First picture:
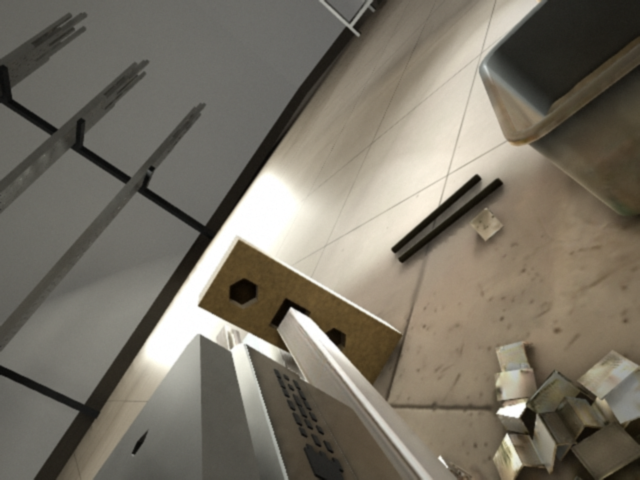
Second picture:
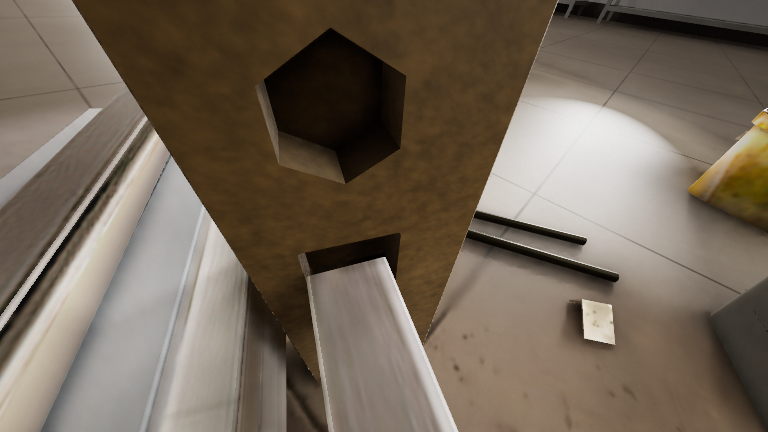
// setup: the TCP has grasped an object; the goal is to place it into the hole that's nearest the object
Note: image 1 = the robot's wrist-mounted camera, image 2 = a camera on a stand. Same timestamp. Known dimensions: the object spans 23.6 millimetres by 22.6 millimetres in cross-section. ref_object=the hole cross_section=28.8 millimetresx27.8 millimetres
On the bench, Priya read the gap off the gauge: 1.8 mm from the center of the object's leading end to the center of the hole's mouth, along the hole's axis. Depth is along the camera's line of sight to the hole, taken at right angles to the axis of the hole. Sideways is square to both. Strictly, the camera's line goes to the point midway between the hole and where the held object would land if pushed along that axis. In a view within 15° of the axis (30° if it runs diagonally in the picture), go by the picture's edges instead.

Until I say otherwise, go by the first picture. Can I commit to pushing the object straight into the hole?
Not yet. Shift the object 5.7 mm nearer to the camera. Then push it straight in.
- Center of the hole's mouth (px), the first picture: [290, 318]
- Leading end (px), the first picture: [294, 324]
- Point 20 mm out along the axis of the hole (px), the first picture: [294, 326]
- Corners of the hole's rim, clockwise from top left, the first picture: [285, 297], [311, 312], [294, 339], [268, 325]
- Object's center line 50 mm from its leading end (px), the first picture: [307, 342]
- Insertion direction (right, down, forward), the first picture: [-0.26, -0.12, 0.96]
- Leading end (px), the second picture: [349, 286]
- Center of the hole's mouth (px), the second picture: [354, 270]
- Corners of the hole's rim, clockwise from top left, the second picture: [296, 254], [401, 232], [395, 282], [314, 303]
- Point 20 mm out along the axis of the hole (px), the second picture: [370, 334]
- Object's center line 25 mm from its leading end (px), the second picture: [372, 370]
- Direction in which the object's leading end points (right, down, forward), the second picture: [-0.32, -0.68, 0.66]
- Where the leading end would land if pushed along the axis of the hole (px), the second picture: [348, 281]
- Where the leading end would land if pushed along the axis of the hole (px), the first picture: [293, 323]
